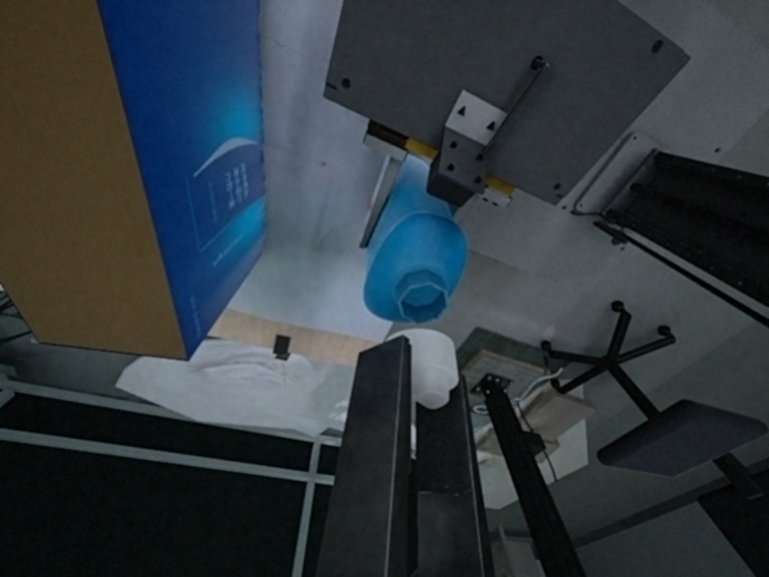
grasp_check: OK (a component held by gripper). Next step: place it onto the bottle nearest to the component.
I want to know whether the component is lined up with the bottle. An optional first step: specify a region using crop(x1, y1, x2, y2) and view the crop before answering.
crop(320, 250, 530, 460)
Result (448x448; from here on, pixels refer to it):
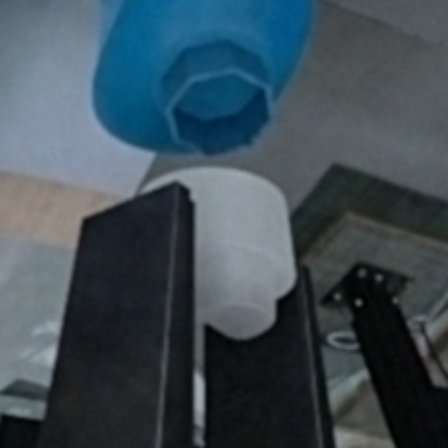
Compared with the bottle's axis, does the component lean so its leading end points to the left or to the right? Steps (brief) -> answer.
Leading end at (210, 207)
20 mm back along its center line: (211, 300)
If it were straight, that would be at (224, 287)
The difference has a component of 15.8 px to the left
At about 5.27 px/mm, that's 15.8 / 5.27 = 3.0 mm
Its back end leans asin(3.0 / 20) = 9° that way, so its leading end points to the right
Answer: Right
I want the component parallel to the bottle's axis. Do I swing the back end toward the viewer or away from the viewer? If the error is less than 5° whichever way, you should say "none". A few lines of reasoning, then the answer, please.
Leading end at (210, 207)
20 mm back along its center line: (211, 300)
If it were straight, that would be at (224, 287)
The difference has a component of 13.7 px away from the viewer
At about 3.21 px/mm, that's 13.7 / 3.21 = 4.3 mm
Its back end leans asin(4.3 / 20) = 12° that way, so its leading end points toward the viewer
Answer: Toward
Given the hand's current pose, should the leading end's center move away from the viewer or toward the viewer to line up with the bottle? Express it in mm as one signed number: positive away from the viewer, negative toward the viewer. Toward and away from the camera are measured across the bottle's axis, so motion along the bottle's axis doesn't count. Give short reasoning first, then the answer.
Leading end at (210, 207), bottle at (220, 114)
Gap along the axis ≈ 20.9 mm
Pushed straight on, it lands at (199, 143)
Its miss has a component of 24.0 px away from the viewer
Scale that way ≈ 3.21 px/mm
Offset = 24.0 / 3.21 = 7.5 mm
Answer: -7.5
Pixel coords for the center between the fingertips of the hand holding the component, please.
(199, 248)
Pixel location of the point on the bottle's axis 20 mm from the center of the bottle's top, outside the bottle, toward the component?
(234, 174)
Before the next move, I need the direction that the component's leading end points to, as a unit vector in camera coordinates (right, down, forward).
[0.07, -0.76, 0.65]
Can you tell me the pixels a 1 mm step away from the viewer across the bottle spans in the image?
3.3
